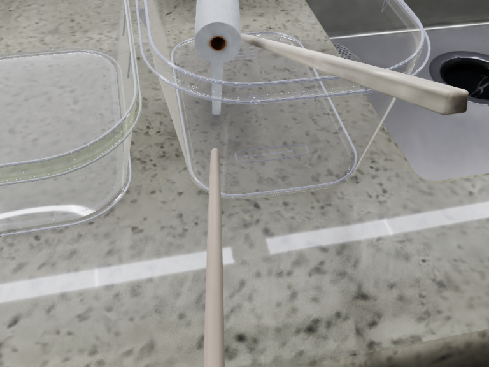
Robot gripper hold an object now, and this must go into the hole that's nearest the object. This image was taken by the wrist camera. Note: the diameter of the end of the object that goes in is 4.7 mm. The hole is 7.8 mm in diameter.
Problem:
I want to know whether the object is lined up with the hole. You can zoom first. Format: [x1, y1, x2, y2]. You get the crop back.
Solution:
[70, 0, 360, 290]
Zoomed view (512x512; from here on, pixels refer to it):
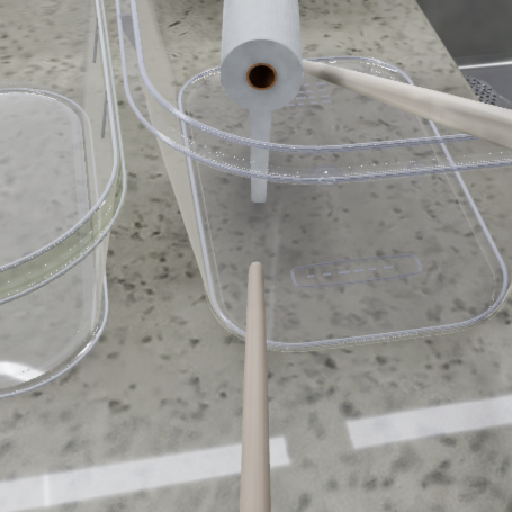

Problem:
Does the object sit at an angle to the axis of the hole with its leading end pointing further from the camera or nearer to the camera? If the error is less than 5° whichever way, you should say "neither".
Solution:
neither

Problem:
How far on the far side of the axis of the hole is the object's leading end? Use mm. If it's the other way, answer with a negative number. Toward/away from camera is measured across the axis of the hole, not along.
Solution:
-2.2

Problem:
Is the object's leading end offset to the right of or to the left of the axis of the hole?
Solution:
left
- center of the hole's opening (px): [261, 76]
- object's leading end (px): [256, 264]
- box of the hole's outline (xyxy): [248, 65, 274, 87]
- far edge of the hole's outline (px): [261, 88]
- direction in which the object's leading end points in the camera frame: [-0.04, -0.72, 0.69]
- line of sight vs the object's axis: 42°
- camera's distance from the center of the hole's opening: 27.2 cm
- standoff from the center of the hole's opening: 84.8 mm
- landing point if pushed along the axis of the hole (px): [256, 70]
